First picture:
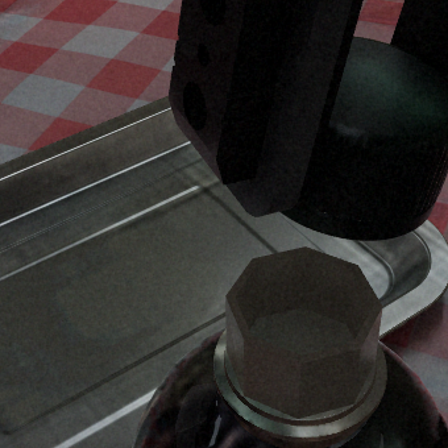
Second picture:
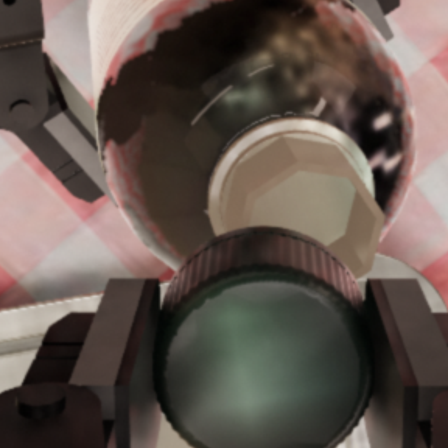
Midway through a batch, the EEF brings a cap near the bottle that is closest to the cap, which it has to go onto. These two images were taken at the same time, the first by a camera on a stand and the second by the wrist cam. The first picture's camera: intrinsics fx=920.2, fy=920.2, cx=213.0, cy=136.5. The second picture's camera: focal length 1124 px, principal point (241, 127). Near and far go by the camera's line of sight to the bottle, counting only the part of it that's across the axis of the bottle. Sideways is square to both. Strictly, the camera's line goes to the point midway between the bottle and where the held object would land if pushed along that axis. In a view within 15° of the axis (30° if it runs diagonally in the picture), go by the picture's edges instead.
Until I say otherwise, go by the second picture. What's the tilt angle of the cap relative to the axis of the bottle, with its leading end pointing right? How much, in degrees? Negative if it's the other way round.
7
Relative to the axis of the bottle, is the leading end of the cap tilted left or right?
Right
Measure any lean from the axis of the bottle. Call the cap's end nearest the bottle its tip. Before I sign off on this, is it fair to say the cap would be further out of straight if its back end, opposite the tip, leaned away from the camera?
No
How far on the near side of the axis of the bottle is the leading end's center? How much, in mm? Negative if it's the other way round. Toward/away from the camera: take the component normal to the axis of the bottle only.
-2.0
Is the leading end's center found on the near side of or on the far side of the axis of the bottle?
Far side
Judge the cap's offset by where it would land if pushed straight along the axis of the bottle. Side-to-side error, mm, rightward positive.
-12.0 mm
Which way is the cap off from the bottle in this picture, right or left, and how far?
Left, 12.0 mm
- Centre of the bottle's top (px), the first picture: (303, 300)
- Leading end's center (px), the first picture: (340, 175)
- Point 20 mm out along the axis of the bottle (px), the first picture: (308, 204)
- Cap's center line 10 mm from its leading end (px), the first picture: (356, 124)
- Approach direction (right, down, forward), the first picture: [0.02, 0.80, 0.60]
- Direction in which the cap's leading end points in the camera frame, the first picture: [-0.15, 0.79, 0.59]
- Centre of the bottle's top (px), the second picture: (310, 233)
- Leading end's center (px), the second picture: (263, 323)
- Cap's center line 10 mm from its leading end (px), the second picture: (263, 352)
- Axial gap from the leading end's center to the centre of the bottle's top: 16.6 mm
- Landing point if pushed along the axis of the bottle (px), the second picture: (245, 275)
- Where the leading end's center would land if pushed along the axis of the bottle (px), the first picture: (334, 252)
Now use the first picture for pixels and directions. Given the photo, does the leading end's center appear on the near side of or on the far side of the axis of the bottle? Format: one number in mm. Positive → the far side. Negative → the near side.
11.4
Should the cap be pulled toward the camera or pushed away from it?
pulled
